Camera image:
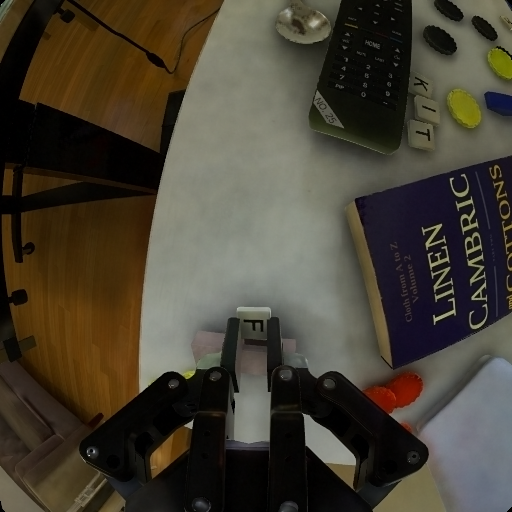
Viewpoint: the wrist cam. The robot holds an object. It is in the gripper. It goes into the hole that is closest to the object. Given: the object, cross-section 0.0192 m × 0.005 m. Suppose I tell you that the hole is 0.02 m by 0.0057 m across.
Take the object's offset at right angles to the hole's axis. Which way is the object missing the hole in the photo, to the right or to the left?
It's missing it to the left.

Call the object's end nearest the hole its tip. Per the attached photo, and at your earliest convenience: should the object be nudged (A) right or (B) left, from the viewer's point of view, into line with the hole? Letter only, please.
A

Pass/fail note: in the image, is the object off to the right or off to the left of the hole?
Off to the left

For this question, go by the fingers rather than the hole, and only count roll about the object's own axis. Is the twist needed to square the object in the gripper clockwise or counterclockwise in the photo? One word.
counterclockwise

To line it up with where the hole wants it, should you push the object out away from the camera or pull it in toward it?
Push out

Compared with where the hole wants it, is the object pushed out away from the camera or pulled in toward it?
Pulled in

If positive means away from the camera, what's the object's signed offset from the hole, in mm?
-5.9 mm

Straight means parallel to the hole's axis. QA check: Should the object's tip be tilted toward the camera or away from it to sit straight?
The tip should be tilted 8° away from the camera.
